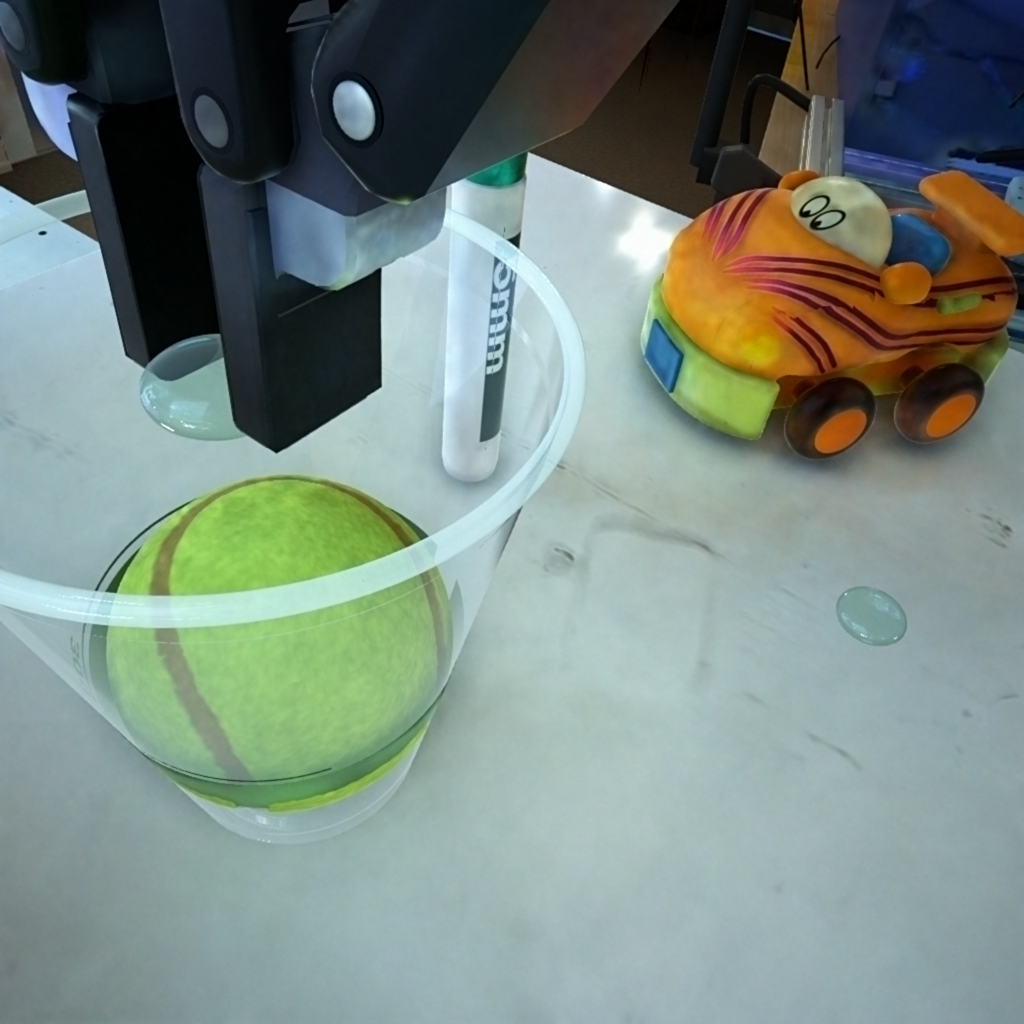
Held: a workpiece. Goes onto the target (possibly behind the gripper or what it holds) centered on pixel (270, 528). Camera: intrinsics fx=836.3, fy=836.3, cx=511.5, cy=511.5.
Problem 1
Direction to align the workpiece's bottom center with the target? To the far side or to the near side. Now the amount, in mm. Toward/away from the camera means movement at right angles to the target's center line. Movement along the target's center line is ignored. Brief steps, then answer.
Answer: Bottom at (221, 403), target at (270, 528)
Gap along the axis ≈ 28.9 mm
Pushed straight on, it lands at (248, 537)
Its miss has a component of 5.5 px to the near side
Scale that way ≈ 4.35 px/mm
Offset = 5.5 / 4.35 = 1.3 mm
Answer: far side, 1.3 mm
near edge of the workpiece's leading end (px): (229, 448)
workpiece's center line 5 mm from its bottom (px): (216, 374)
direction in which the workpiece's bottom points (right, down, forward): [-0.11, 0.70, 0.70]
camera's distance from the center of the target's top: 14.8 cm
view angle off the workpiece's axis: 53 degrees
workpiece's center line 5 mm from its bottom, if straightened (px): (216, 374)
